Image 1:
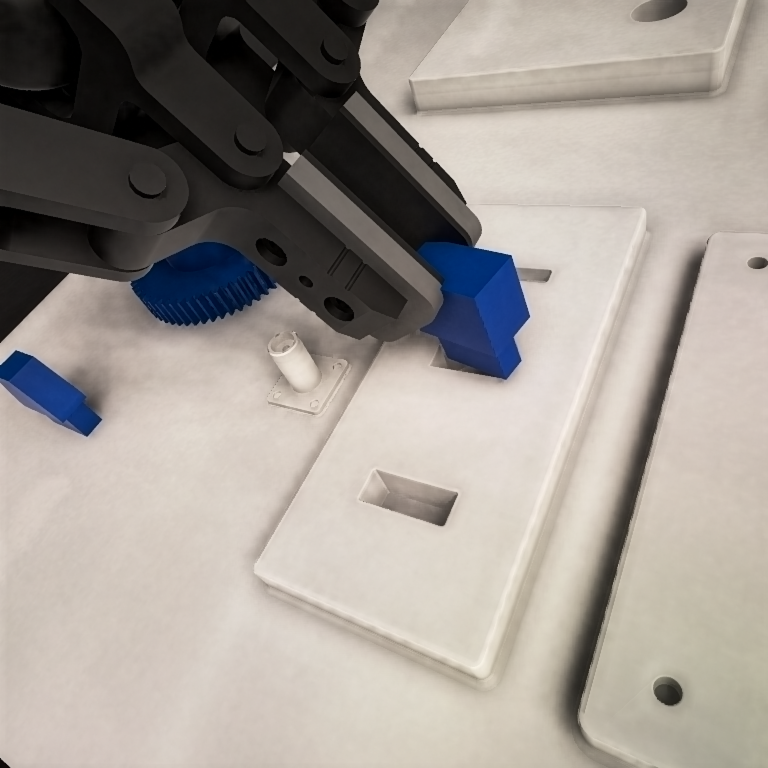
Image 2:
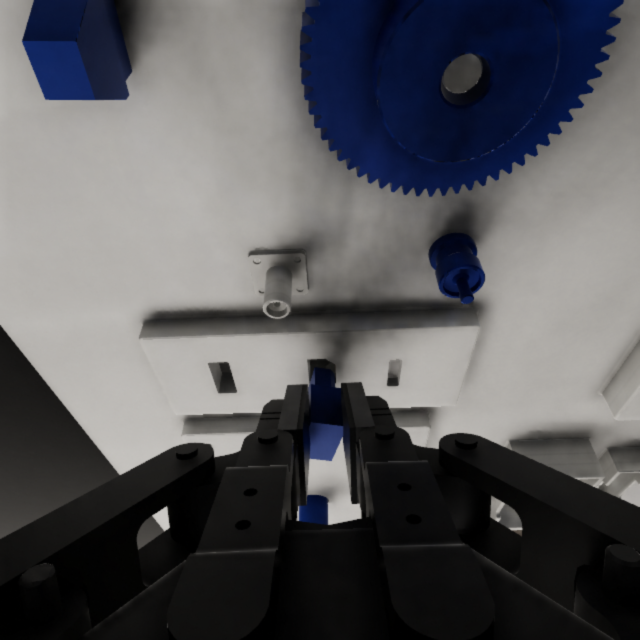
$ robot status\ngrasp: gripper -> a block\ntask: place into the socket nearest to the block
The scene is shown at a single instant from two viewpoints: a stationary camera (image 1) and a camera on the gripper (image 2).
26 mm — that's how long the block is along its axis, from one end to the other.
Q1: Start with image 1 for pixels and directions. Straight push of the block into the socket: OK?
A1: Not yet. Tilt the block's tail end 4° right and 3° to the near side, pivoting on its leading end. Move the block 2.6 mm left and 2.6 mm to the far side. Then slide it straight in.
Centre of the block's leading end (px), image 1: [486, 356]
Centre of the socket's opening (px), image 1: [473, 354]
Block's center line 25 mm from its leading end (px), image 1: [451, 270]
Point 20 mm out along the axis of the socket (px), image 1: [453, 290]
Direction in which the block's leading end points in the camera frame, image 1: [0.38, 0.63, 0.67]
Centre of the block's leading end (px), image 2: [320, 383]
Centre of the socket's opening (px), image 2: [321, 374]
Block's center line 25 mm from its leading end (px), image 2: [321, 439]
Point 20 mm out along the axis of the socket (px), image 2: [323, 421]
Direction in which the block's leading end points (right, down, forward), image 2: [-0.02, -0.67, 0.74]
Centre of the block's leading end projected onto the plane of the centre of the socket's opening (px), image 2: [320, 380]
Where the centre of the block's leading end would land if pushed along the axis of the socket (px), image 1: [487, 359]
